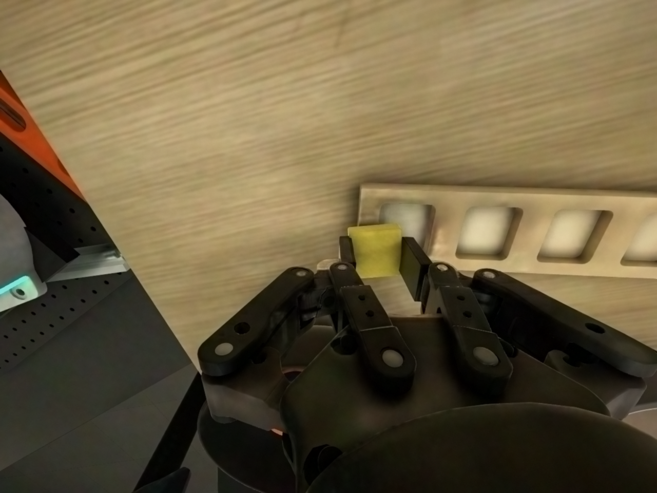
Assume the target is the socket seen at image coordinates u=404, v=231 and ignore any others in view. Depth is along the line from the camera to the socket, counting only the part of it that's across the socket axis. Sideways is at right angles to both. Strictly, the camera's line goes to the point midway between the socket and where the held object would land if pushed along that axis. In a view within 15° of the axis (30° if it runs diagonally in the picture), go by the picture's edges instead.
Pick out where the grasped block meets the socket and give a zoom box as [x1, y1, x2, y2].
[280, 130, 490, 340]
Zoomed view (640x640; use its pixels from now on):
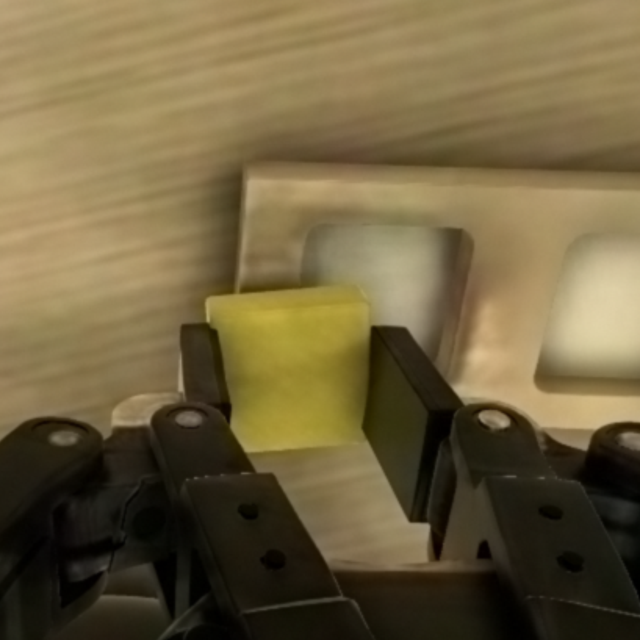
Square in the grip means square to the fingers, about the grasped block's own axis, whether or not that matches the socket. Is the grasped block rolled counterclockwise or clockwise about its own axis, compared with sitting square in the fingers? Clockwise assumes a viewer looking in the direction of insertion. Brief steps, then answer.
Across its leading end, its midline runs from (209, 364) to (357, 352)
Square in the fingers, that would run from (209, 358) to (356, 359)
So it's rolled about 6° counterclockwise
So: Counterclockwise
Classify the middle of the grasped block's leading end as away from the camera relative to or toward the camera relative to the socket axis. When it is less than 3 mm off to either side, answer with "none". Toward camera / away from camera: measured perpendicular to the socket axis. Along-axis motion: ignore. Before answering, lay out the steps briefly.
Leading end at (283, 358), socket at (378, 309)
Gap along the axis ≈ 6.6 mm
Pushed straight in, it lands at (280, 344)
Its miss has a component of 4.9 px away from the camera
Scale that way ≈ 4.27 px/mm
Offset = 4.9 / 4.27 = 1.1 mm
So: none
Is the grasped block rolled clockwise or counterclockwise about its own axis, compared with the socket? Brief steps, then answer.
Across its leading end, its midline runs from (209, 364) to (357, 352)
Matched to the socket, that would run from (209, 357) to (356, 359)
So it's rolled about 6° counterclockwise
So: Counterclockwise
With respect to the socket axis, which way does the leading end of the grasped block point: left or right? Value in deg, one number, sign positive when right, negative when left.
-4
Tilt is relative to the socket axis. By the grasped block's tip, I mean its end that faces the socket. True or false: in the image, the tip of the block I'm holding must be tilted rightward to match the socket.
True
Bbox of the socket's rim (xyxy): [288, 222, 478, 389]
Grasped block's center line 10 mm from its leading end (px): (291, 381)
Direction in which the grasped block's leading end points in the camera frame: [-0.02, -0.44, 0.90]
